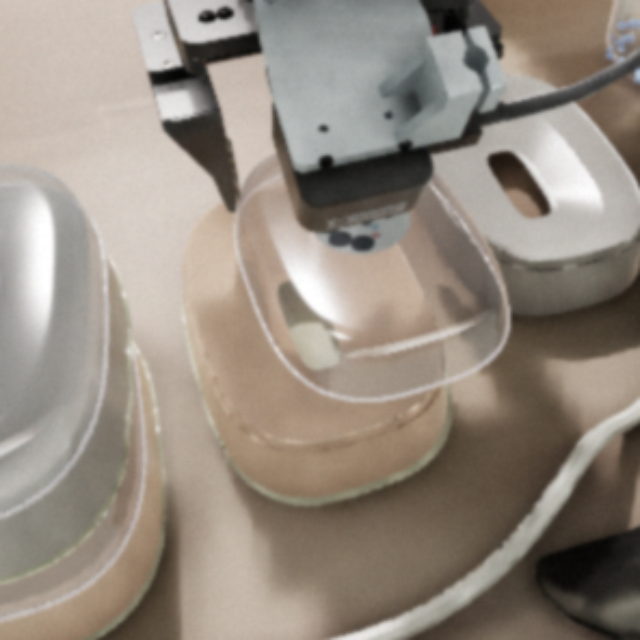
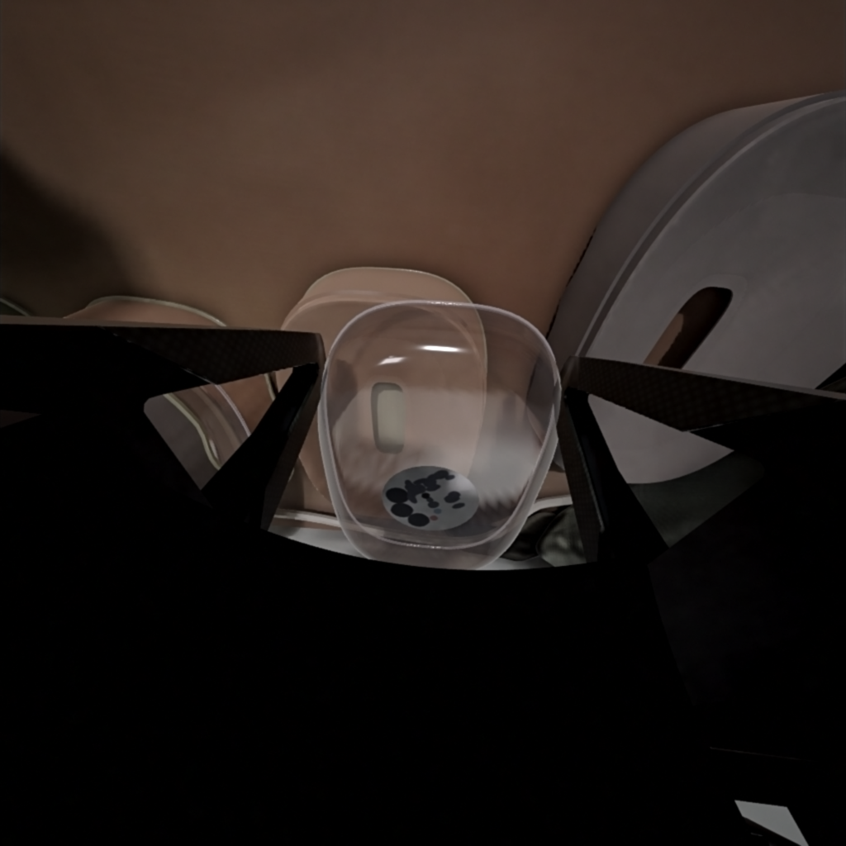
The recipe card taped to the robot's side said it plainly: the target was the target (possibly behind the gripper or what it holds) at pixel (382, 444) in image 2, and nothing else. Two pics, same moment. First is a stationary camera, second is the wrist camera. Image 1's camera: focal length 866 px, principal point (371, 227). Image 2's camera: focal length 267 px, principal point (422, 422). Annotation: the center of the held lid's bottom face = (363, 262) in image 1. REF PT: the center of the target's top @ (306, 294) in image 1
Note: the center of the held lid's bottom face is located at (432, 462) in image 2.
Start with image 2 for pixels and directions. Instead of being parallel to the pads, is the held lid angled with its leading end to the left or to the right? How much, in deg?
1 deg left
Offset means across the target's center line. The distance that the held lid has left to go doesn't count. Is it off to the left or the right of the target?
right
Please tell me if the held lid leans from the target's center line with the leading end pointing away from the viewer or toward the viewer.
away
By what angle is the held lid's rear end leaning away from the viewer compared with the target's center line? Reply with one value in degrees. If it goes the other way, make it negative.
-5
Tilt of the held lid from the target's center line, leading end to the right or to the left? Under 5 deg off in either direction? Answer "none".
none
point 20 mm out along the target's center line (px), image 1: (304, 260)
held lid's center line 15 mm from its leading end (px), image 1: (362, 234)
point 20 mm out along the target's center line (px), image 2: (375, 476)
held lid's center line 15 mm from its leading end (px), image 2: (430, 487)
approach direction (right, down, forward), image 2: [0.06, -0.63, 0.77]
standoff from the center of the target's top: 9.6 mm
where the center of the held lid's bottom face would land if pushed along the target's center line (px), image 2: (432, 447)
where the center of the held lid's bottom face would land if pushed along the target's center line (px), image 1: (363, 278)
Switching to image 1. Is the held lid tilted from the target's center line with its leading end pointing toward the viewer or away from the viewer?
toward
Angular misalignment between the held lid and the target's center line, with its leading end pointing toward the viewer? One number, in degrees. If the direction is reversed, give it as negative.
4
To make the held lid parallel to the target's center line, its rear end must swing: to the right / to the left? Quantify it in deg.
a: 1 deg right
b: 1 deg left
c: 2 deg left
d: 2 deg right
d
